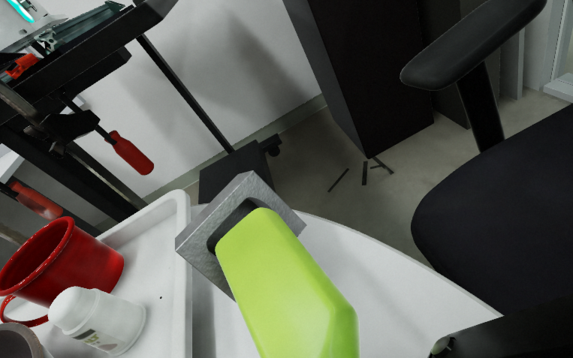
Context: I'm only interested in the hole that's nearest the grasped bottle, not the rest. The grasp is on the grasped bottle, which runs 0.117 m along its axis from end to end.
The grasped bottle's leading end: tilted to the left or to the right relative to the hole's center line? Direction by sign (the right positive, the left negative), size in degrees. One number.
-8.9

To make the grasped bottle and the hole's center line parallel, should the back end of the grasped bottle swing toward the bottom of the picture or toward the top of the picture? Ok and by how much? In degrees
Up, 28.0°

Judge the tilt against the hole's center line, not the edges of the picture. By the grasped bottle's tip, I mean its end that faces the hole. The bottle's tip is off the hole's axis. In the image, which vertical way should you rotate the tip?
Down

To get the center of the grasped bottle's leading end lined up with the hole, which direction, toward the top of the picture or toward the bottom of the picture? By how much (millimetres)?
Down, 0.1 mm

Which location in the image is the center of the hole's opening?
(244,234)

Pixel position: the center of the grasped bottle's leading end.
(249,236)

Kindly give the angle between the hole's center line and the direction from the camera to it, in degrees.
15.8°

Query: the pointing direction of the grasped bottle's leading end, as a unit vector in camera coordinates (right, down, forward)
[-0.46, -0.44, 0.77]

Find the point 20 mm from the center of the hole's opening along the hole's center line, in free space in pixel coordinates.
(252,239)

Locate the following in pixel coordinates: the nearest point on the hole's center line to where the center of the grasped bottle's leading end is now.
(248,236)

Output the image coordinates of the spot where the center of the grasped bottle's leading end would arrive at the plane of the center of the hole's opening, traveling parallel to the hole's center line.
(246,234)
